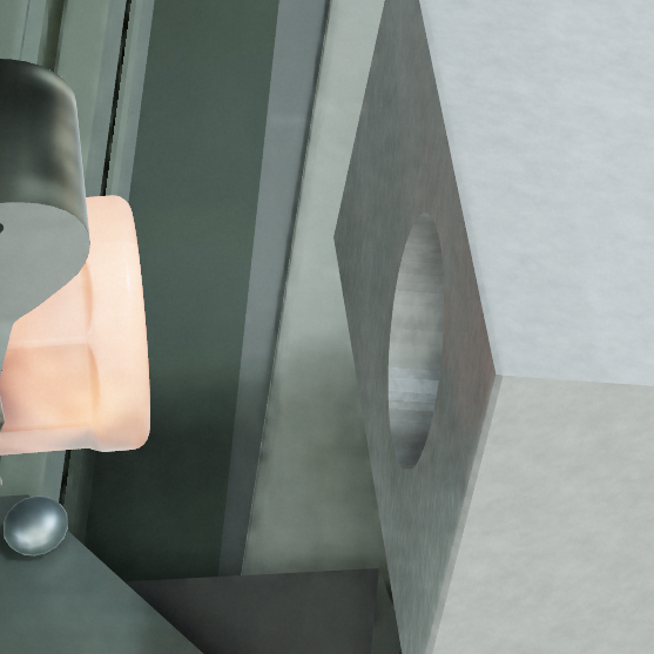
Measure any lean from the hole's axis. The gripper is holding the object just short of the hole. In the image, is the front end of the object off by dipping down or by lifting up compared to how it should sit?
up
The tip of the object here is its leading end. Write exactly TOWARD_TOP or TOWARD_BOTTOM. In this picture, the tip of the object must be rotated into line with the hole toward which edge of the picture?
TOWARD_BOTTOM
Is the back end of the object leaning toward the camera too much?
No
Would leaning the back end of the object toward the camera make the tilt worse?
No
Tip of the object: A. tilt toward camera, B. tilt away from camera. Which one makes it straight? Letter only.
B
